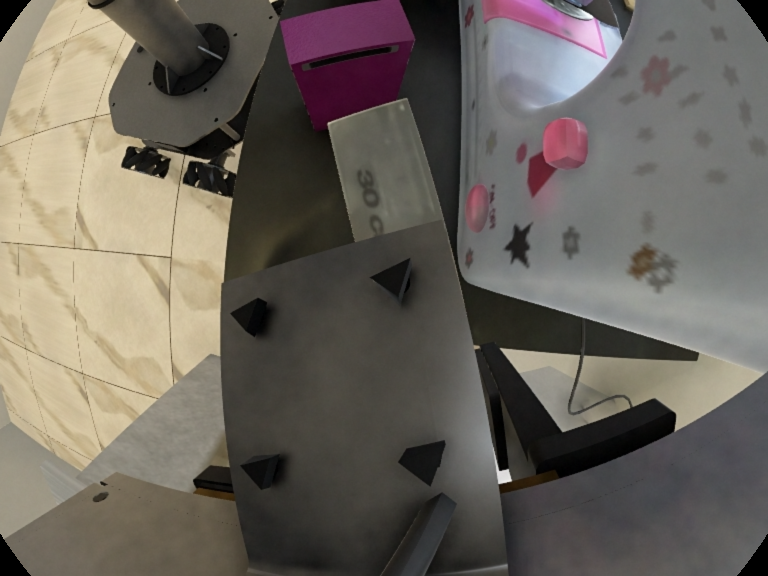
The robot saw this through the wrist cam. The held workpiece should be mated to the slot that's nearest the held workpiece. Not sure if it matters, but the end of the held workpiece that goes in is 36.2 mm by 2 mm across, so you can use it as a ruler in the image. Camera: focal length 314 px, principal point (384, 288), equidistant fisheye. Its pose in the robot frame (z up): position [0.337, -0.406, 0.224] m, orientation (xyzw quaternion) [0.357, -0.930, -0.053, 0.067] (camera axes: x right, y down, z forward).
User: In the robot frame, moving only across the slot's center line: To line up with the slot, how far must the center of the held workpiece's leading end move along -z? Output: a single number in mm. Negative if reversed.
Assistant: 3.8
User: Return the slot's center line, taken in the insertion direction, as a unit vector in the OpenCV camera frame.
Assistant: [-0.26, -0.95, -0.16]
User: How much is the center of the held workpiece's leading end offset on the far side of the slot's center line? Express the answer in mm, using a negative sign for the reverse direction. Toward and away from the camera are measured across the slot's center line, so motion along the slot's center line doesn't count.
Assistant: -3.9
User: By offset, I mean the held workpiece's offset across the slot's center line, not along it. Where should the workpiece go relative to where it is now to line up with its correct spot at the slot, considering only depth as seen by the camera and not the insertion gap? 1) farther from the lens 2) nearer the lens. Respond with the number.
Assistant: 1
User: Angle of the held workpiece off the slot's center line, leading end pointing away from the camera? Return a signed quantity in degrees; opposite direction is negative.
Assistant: 7
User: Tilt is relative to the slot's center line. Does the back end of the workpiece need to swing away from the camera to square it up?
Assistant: Yes
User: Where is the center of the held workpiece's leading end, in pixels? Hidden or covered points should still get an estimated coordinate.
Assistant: (366, 110)
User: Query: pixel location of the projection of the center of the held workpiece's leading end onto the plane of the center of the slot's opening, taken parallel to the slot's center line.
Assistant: (349, 52)
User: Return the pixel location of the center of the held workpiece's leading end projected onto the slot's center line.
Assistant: (367, 113)
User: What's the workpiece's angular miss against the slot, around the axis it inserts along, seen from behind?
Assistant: 14 degrees counterclockwise
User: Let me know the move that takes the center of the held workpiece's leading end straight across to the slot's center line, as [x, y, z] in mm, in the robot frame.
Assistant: [-0.3, -0.5, -3.8]
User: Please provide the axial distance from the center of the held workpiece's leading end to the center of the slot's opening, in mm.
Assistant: 32.4 mm
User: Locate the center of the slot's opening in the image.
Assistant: (350, 56)
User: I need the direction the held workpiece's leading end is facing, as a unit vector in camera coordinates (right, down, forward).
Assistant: [-0.24, -0.97, -0.04]
